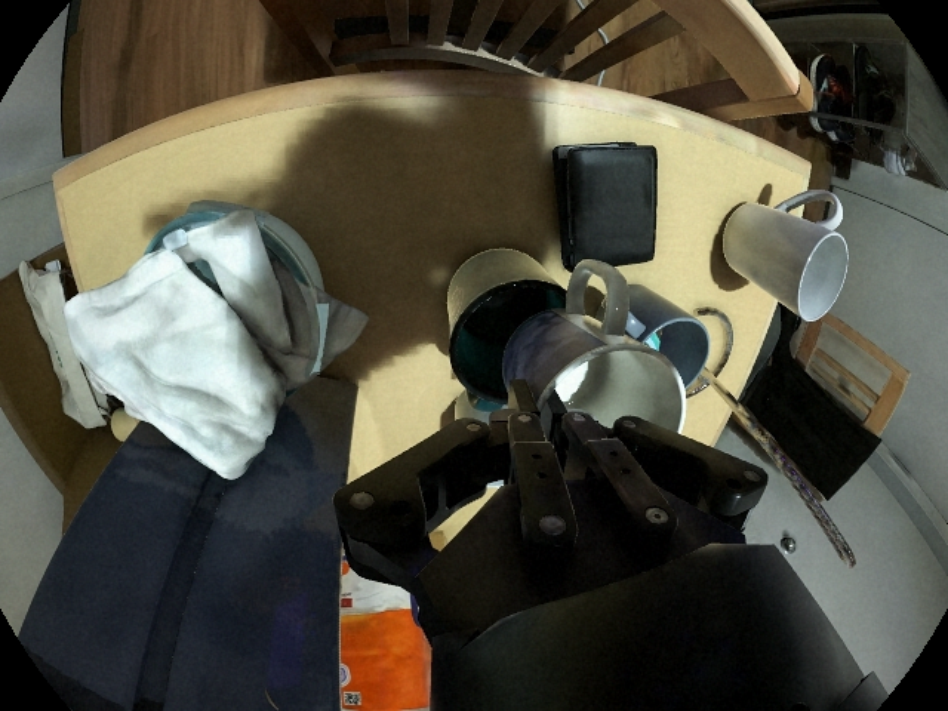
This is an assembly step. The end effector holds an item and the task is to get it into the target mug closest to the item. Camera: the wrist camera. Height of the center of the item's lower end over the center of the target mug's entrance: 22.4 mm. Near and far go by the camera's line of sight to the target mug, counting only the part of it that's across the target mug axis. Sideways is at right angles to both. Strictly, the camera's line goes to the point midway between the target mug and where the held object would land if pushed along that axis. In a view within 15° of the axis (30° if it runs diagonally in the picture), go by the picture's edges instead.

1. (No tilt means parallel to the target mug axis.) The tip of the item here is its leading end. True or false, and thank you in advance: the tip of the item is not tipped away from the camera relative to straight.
False
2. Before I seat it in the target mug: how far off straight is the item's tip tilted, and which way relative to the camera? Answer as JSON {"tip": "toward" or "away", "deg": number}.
{"tip": "away", "deg": 15}
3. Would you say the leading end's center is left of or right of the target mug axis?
Right
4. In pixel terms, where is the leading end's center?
(557, 364)
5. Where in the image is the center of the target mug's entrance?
(523, 350)
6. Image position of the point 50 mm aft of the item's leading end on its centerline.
(582, 392)
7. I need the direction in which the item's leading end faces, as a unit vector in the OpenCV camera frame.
[-0.07, -0.29, 0.96]
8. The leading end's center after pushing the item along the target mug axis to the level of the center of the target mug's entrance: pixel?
(548, 346)
